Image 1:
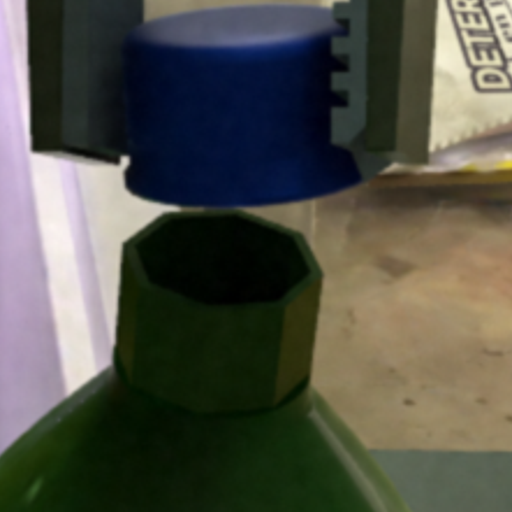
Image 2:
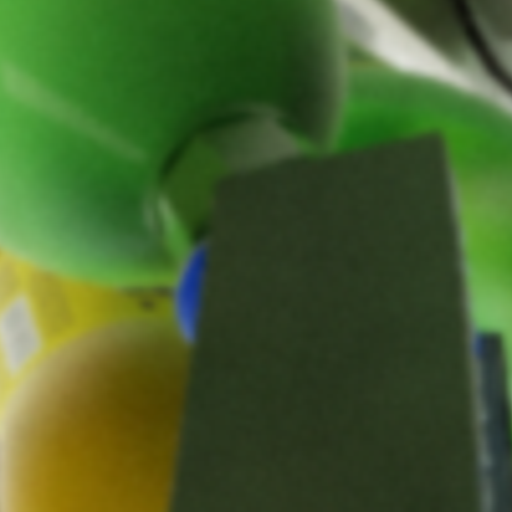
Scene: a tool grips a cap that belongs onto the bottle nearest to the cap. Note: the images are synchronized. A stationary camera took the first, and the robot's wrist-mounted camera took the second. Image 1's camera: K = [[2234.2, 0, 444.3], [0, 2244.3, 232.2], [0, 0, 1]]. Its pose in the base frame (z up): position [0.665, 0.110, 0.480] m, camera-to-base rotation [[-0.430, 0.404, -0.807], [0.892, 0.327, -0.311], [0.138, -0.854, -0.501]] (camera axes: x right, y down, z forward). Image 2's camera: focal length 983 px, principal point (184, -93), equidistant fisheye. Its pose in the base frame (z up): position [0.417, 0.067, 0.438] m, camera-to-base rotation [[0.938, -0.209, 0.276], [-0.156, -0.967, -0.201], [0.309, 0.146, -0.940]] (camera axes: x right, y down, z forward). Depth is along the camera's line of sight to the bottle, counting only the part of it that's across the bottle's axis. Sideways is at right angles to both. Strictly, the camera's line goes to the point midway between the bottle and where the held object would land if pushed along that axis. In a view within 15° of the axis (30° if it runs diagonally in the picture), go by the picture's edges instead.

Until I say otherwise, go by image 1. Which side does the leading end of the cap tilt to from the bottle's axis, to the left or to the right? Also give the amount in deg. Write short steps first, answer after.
Leading end at (253, 173)
10 mm back along its center line: (247, 93)
If it were straight, that would be at (261, 100)
The difference has a component of 14.7 px to the left
At about 8.3 px/mm, that's 14.7 / 8.3 = 1.8 mm
Its back end leans asin(1.8 / 10) = 10° that way, so its leading end points to the right
Answer: right, 10°
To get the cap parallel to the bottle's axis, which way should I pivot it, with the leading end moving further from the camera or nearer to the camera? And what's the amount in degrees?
further, 14°
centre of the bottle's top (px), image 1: (222, 258)
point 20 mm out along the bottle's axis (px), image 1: (237, 117)
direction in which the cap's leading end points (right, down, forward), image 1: [0.05, 0.96, 0.28]
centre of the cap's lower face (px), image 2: (306, 278)
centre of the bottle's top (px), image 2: (281, 242)
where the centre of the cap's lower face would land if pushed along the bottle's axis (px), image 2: (266, 233)
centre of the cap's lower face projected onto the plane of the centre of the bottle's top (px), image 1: (244, 257)
